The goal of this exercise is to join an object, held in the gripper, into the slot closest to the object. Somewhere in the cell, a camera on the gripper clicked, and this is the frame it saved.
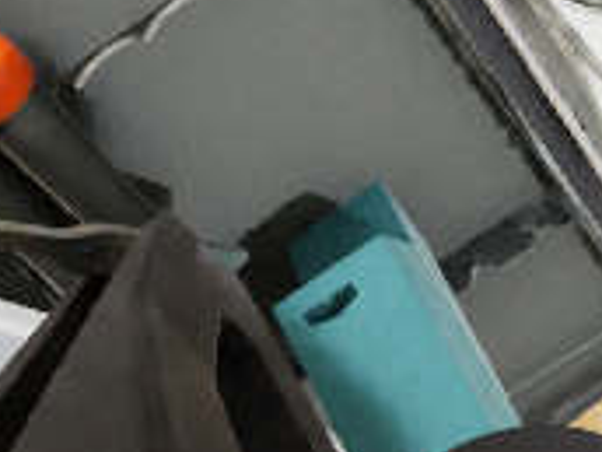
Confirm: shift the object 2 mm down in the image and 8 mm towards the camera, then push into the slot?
Yes. It's already straight, so go ahead.
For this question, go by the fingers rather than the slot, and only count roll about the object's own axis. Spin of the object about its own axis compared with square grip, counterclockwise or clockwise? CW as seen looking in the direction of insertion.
Counterclockwise
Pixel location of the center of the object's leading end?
(231, 271)
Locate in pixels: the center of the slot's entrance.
(332, 307)
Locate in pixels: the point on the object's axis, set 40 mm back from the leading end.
(58, 244)
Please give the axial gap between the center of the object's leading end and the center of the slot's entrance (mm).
16 mm
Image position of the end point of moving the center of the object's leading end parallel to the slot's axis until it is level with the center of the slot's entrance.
(279, 279)
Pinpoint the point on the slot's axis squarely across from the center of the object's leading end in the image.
(287, 300)
